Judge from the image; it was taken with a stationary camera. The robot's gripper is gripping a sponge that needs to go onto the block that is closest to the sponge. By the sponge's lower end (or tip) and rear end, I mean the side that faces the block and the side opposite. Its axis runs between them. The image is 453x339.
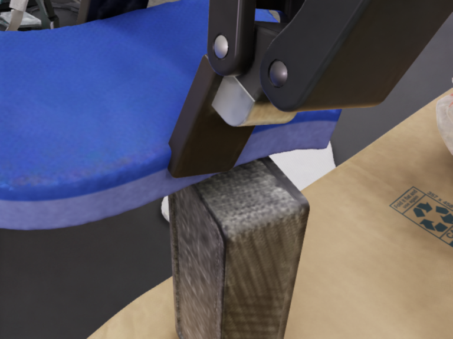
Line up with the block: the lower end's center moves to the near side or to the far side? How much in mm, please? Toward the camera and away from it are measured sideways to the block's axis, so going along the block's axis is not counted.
near side, 13 mm
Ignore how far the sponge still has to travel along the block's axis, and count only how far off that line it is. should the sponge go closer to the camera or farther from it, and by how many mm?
closer to the camera, 13 mm
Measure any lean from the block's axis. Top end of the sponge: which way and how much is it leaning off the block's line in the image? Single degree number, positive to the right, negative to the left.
7.4°
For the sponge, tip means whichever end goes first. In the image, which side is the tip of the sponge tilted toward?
Left
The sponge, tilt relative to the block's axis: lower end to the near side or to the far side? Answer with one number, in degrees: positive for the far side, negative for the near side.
5.2
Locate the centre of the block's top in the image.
(233, 169)
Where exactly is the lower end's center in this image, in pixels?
(148, 118)
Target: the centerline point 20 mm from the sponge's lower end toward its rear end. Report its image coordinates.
(152, 69)
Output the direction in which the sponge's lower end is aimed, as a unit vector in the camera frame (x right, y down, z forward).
[-0.17, 0.68, 0.71]
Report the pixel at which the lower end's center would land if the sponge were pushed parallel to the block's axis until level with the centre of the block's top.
(150, 145)
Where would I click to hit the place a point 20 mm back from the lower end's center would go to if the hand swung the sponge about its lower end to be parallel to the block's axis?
(144, 66)
